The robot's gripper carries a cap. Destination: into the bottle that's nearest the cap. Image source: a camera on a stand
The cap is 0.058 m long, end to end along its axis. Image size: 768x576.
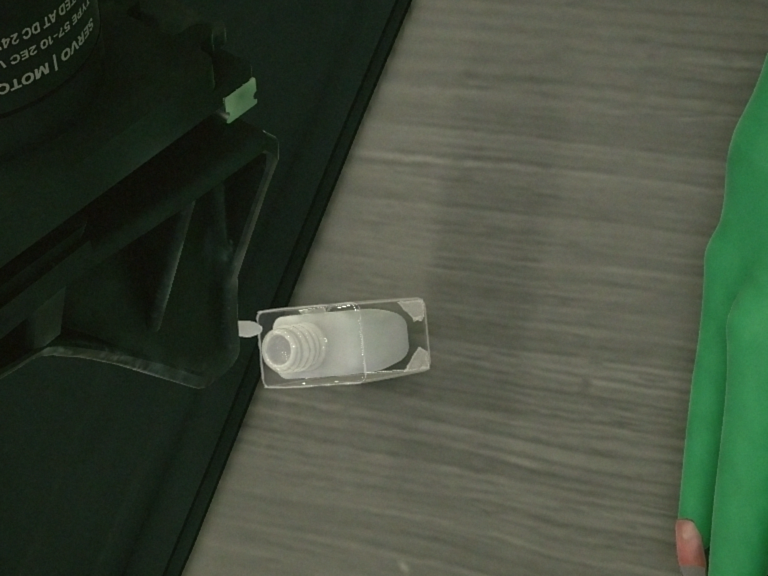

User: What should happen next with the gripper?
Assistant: Tilt the cap's rear end 6° down in the image, pivoting on its leading end. Move the cap 5.5 mm down in the image and 4.7 mm closer to the camera. Then slide it straight in.
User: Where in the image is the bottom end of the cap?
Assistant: (258, 329)
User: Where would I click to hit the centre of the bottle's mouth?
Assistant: (278, 350)
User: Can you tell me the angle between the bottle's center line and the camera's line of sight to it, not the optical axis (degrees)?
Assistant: 37
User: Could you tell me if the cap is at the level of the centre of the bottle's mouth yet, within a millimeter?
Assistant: Yes
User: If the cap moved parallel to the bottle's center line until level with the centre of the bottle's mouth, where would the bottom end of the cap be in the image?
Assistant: (259, 329)
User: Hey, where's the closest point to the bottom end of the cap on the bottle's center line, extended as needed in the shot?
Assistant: (276, 350)
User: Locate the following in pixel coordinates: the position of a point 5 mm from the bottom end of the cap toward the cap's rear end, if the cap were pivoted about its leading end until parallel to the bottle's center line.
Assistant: (245, 331)
